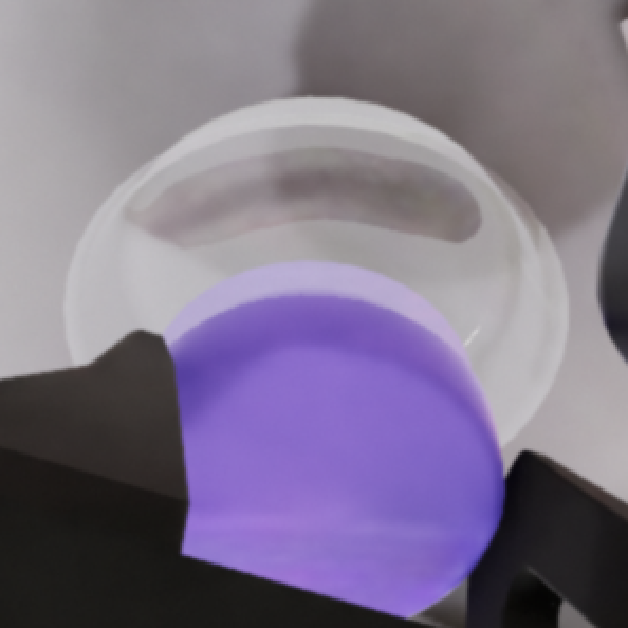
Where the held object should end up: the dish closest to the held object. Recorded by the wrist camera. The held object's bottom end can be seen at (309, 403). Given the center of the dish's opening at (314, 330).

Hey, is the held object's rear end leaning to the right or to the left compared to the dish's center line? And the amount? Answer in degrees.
right, 1°
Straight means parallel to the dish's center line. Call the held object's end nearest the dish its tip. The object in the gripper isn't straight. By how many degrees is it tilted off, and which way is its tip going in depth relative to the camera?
7°, tip away from the camera
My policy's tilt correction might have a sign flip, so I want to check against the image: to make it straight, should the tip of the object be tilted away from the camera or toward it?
The tip should be tilted toward the camera.
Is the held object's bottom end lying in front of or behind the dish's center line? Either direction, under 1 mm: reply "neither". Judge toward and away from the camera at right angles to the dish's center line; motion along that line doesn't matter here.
neither
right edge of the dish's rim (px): (553, 336)
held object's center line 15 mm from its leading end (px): (310, 483)
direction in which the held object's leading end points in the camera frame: [0.01, -0.57, 0.82]
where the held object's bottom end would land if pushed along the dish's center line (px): (311, 331)
